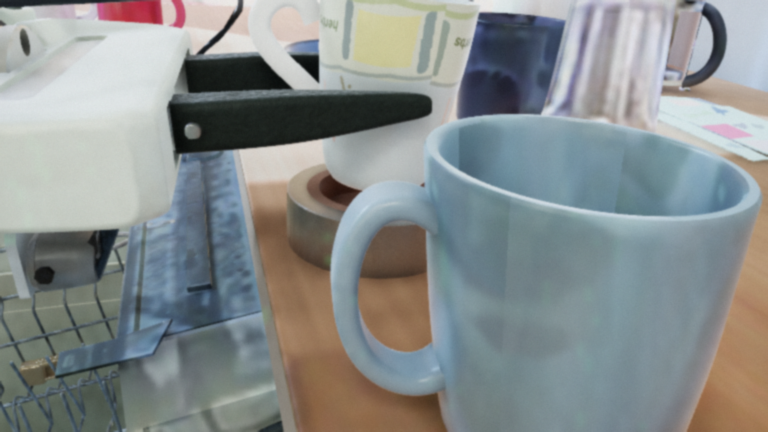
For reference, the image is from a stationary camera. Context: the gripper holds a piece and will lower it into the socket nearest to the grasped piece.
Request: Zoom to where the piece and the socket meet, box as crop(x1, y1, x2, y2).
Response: crop(240, 20, 530, 310)
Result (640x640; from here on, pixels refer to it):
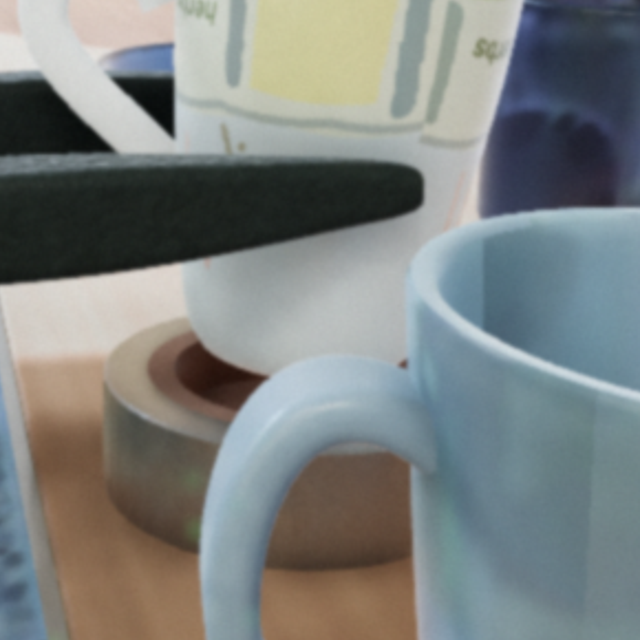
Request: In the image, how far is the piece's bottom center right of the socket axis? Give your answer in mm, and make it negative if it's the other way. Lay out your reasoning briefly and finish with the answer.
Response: Bottom at [299, 346], socket at [298, 370]
Gap along the axis ≈ 5.8 mm
Pushed straight in, it lands at [297, 369]
Its miss has a component of 1.1 px left
Scale that way ≈ 4.37 px/mm
Offset = 1.1 / 4.37 = 0.3 mm
Answer: -0.3
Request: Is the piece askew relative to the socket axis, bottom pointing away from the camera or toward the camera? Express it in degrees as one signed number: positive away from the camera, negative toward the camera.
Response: -1
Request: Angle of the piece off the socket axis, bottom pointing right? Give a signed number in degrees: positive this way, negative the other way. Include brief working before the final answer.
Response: Bottom at [299, 346]
50 mm back along its center line: [329, 126]
If it were straight, that would be at [312, 125]
The difference has a component of 17.0 px right
At about 4.71 px/mm, that's 17.0 / 4.71 = 3.6 mm
Its back end leans asin(3.6 / 50) = 4° that way, so its bottom points left
Answer: -4
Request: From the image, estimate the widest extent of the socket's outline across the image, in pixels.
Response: 249
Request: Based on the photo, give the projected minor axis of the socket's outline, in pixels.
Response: 92
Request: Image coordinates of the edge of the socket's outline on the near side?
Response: [295, 420]
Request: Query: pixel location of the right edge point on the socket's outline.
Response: [422, 378]
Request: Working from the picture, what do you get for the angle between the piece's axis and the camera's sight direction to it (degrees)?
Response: 71
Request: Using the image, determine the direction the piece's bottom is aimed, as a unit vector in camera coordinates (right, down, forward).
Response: [-0.14, 0.91, 0.39]
